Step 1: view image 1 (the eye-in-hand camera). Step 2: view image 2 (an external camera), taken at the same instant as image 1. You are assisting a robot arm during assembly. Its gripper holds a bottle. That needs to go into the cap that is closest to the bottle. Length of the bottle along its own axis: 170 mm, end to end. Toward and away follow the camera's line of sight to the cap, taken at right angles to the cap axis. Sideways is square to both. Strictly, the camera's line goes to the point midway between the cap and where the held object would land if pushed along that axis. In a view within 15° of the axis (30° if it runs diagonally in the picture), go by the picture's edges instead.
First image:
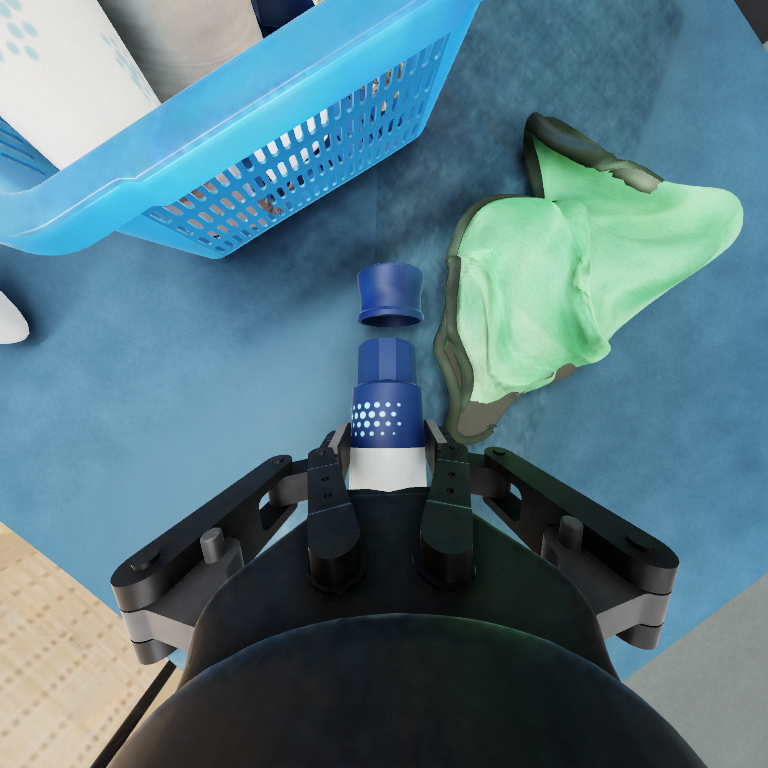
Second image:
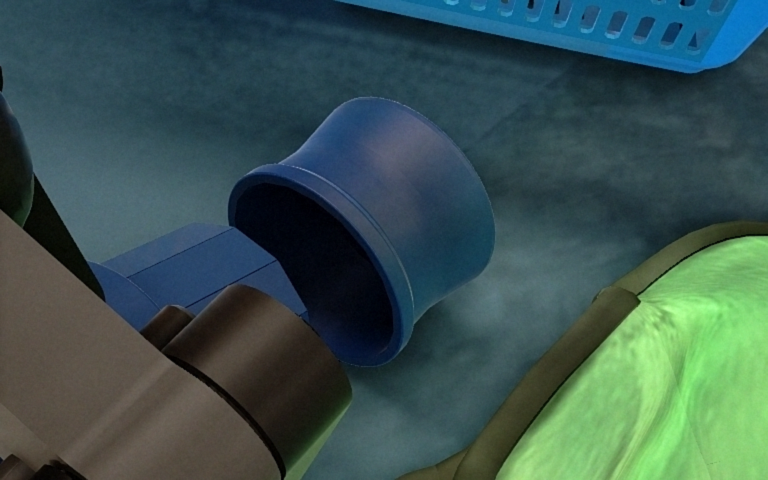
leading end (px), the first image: (386, 349)
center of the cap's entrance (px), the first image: (390, 321)
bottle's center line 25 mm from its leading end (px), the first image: (386, 382)
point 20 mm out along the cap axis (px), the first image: (390, 349)
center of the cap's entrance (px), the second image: (311, 273)
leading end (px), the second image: (231, 323)
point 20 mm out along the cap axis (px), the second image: (242, 332)
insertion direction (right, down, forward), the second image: [0.63, -0.55, 0.55]
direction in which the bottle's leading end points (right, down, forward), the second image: [0.57, -0.32, 0.76]
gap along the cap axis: 20 mm
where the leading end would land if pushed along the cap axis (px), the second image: (300, 265)
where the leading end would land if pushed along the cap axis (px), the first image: (386, 321)
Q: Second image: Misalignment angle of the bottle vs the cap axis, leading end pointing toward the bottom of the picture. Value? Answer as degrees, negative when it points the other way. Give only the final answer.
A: 8.0
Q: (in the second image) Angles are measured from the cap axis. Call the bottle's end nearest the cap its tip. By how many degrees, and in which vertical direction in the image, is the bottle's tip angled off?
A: 8.0° down
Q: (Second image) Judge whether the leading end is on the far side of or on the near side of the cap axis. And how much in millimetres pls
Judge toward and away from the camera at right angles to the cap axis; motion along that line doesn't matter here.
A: 1 mm to the far side
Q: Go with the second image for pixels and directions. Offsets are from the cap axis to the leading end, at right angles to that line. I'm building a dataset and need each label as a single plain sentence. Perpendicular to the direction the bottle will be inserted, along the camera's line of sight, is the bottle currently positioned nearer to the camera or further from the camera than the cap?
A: It is positioned further from the camera.
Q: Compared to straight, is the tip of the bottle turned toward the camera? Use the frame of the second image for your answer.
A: No
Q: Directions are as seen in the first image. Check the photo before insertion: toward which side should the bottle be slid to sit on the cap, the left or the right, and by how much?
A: The right, 3 mm
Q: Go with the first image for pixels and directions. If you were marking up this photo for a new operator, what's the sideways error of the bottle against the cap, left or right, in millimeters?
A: Left, 3 mm
